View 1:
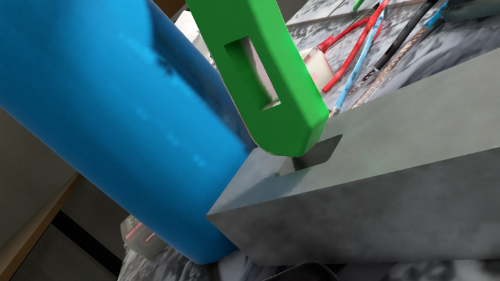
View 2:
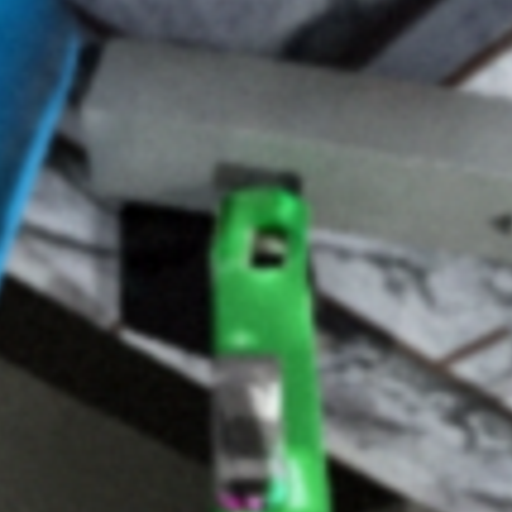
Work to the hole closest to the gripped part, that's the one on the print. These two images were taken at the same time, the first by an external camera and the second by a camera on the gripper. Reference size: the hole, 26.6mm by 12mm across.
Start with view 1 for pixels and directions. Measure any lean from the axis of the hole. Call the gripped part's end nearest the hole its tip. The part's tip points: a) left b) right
a
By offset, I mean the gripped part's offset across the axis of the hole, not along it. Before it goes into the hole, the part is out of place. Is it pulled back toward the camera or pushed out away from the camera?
Pulled back
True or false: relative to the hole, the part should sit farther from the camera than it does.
True
